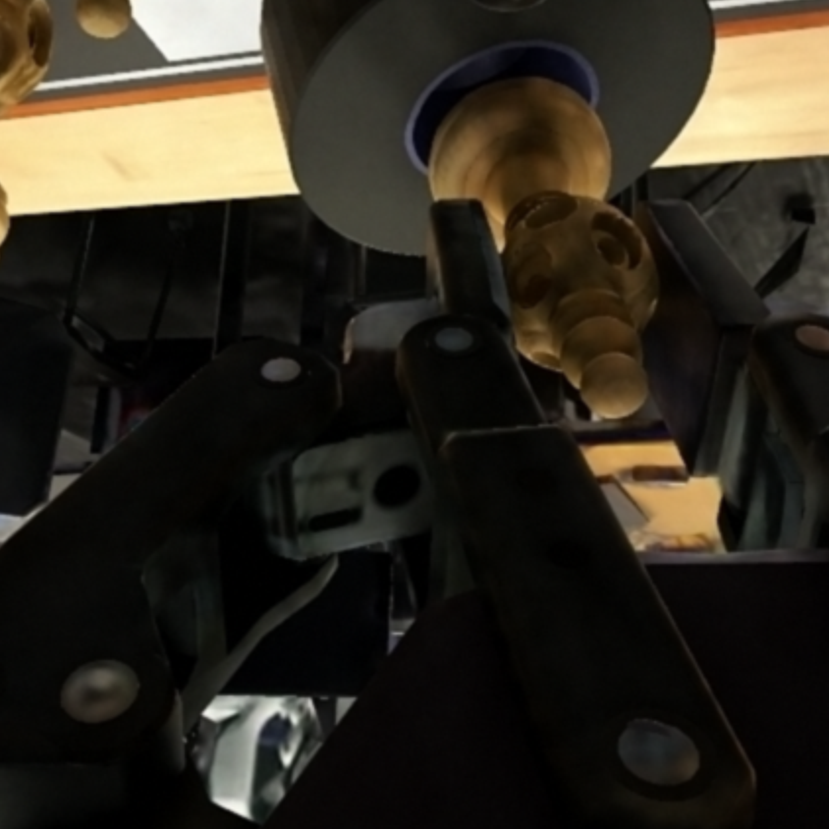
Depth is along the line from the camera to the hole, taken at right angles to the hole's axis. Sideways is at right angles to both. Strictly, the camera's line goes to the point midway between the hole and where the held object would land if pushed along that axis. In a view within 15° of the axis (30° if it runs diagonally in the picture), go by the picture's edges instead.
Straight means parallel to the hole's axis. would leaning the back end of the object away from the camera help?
yes
